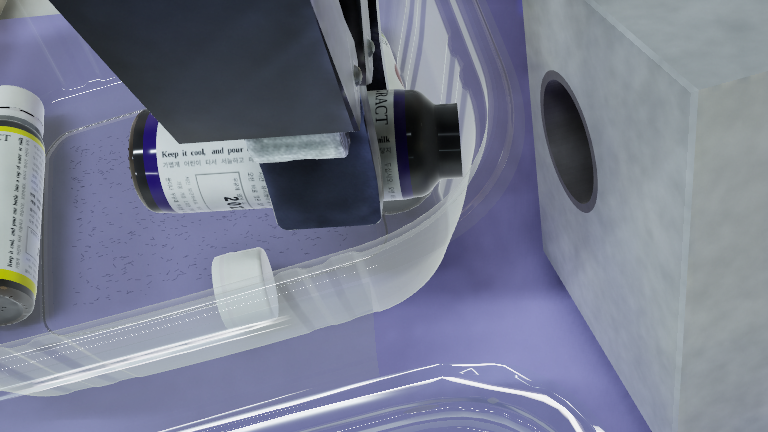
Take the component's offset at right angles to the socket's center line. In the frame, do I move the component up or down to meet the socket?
down

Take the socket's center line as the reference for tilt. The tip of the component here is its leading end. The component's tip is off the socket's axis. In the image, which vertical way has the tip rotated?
Down

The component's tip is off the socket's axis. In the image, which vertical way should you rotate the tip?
Up

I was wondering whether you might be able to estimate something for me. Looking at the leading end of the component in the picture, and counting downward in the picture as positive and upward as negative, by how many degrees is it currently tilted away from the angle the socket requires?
+12°

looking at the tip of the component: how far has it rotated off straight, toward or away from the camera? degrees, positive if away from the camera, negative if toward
-8°

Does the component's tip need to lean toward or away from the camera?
It needs to lean away from the camera.

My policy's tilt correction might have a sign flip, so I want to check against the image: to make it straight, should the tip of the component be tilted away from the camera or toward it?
The tip should be tilted away from the camera.

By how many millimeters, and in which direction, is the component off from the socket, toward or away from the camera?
10 mm toward the camera

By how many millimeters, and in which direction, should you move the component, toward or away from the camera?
10 mm away from the camera

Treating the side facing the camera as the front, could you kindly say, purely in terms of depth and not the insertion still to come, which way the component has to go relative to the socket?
Toward the back
